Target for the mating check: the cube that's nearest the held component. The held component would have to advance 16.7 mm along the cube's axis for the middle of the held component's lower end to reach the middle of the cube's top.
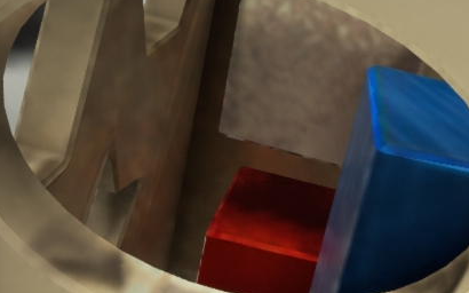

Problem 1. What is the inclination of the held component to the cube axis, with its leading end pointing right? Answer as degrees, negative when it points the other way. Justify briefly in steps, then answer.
Leading end at (322, 133)
20 mm back along its center line: (346, 25)
If it were straight, that would be at (349, 27)
The difference has a component of 3.2 px left
At about 5.94 px/mm, that's 3.2 / 5.94 = 0.5 mm
Its top leans asin(0.5 / 20) = 1° that way, so its leading end points right
=> +1
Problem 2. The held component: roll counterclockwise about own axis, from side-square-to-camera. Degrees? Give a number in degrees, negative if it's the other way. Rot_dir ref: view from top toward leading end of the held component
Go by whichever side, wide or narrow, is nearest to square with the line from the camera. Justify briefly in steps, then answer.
Across its leading end, its midline runs from (243, 111) to (400, 154)
Square to the camera, that would run from (240, 115) to (401, 151)
So it's rolled about 8° clockwise
=> -8
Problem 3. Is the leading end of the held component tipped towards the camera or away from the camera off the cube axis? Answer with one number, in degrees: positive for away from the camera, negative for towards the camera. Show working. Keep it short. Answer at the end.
Leading end at (322, 133)
20 mm back along its center line: (346, 25)
If it were straight, that would be at (349, 27)
The difference has a component of 1.7 px away from the camera
At about 1.47 px/mm, that's 1.7 / 1.47 = 1.2 mm
Its top leans asin(1.2 / 20) = 3° that way, so its leading end points towards the camera
=> -3
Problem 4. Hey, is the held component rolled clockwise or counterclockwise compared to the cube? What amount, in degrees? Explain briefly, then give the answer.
Across its leading end, its midline runs from (243, 111) to (400, 154)
Matched to the cube, that would run from (241, 114) to (401, 151)
So it's rolled about 7° clockwise
=> 7° clockwise
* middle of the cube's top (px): (300, 213)
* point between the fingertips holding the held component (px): (350, 17)
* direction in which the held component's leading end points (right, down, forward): [-0.25, 0.91, 0.32]
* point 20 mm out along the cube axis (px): (325, 116)
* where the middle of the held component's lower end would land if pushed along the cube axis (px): (302, 213)
